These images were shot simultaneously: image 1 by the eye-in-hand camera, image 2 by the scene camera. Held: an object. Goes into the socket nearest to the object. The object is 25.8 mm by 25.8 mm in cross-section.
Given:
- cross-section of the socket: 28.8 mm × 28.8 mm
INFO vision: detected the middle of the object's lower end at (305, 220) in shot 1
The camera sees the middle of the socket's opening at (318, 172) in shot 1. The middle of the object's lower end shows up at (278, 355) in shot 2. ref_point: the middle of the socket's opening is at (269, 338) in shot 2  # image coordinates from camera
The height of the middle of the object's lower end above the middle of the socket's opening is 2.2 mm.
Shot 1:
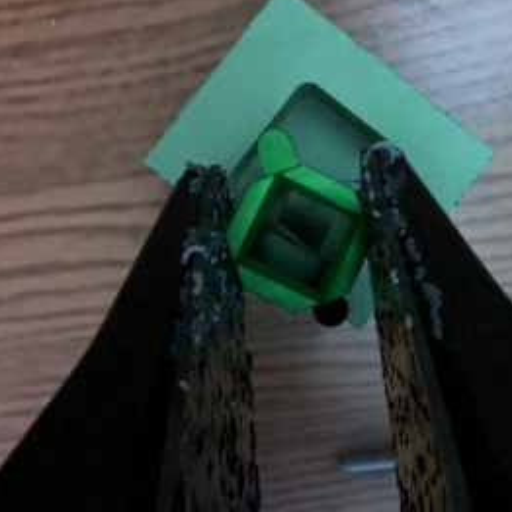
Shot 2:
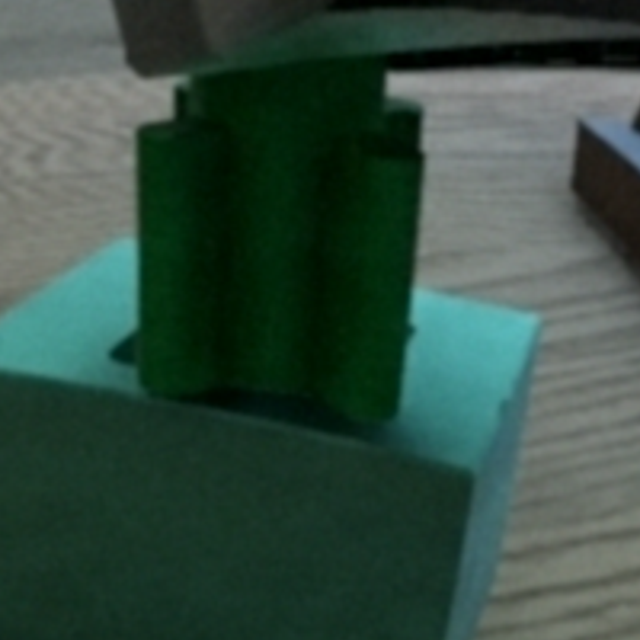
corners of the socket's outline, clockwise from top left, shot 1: (305, 75), (413, 160), (330, 269), (221, 184)
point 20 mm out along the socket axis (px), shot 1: (319, 166)
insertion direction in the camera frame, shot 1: [-0.04, 0.01, 1.00]
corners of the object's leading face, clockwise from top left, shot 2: (177, 299), (404, 325), (398, 427), (131, 393)
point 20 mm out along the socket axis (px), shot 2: (276, 165)
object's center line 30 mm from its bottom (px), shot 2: (290, 72)
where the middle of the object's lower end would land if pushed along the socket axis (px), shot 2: (277, 375)
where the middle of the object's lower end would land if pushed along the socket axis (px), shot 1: (305, 219)

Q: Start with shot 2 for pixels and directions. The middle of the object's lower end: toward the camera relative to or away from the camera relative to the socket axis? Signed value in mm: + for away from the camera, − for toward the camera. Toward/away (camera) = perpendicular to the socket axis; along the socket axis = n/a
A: -10.2

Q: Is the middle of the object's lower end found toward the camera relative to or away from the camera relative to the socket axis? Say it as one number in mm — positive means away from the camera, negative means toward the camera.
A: -10.2

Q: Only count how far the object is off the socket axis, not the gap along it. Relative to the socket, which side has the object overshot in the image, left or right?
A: Right

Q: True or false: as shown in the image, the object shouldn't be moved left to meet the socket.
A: False

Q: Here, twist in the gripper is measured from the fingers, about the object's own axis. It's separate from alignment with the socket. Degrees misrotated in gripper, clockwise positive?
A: +32°

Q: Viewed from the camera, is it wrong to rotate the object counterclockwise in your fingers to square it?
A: No

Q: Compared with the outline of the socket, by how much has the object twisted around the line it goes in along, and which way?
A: Anticlockwise, 12°.

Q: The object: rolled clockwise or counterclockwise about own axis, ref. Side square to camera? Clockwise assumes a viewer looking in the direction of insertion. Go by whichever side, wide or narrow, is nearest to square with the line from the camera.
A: clockwise

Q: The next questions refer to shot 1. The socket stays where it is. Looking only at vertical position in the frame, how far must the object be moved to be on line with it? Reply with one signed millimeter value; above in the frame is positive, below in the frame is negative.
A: +10.0 mm

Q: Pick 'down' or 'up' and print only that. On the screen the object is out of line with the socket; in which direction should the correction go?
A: up
